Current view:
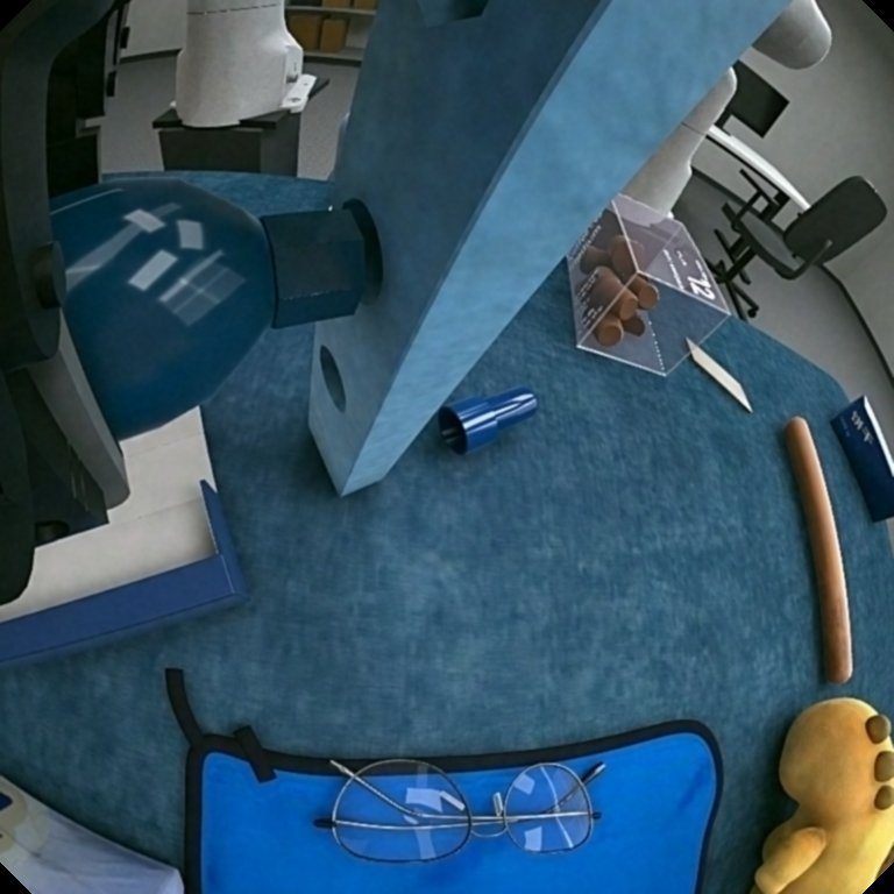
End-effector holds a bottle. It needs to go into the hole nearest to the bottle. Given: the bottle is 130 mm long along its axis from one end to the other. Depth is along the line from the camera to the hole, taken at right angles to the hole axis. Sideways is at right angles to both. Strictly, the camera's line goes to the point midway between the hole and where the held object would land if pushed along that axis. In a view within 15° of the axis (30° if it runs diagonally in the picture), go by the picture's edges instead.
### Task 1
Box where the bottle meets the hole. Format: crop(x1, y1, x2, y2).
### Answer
crop(30, 0, 560, 530)
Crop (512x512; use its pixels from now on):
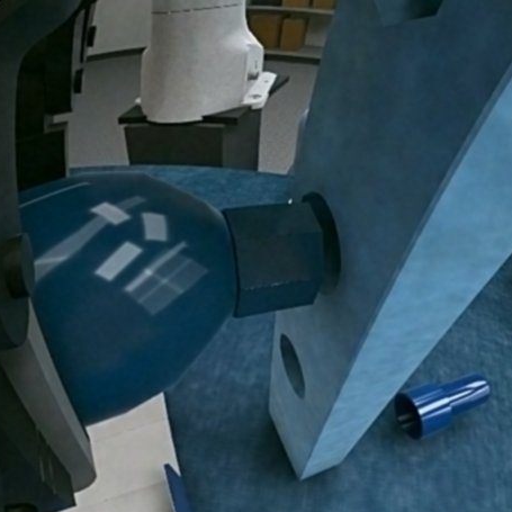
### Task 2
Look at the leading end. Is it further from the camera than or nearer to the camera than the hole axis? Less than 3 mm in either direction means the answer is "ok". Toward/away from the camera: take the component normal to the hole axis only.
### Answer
ok
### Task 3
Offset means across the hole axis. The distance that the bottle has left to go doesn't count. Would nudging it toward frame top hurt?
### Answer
No
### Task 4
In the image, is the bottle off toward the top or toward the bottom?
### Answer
Bottom
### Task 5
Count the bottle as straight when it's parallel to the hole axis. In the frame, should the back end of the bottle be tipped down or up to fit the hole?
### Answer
down
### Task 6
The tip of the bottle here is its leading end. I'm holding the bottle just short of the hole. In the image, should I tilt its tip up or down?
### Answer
Up
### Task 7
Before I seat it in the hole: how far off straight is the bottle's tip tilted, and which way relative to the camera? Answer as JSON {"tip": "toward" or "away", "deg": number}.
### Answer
{"tip": "away", "deg": 4}
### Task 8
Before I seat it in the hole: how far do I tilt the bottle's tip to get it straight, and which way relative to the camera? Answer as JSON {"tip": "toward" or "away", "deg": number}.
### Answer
{"tip": "toward", "deg": 4}
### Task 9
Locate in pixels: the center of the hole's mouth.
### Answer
[316, 244]
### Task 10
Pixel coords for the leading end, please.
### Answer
[302, 252]
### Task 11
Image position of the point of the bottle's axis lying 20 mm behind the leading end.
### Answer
[203, 268]
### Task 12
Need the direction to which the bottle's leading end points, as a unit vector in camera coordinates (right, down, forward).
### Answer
[0.81, -0.30, 0.51]
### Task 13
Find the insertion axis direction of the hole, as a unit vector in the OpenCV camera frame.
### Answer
[0.84, -0.35, 0.41]
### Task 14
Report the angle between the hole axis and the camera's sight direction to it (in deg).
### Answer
70
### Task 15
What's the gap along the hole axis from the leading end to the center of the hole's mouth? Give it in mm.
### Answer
3.8 mm
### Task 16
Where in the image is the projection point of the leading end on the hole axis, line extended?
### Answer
[299, 247]
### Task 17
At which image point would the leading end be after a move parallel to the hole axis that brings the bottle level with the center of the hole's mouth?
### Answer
[320, 249]
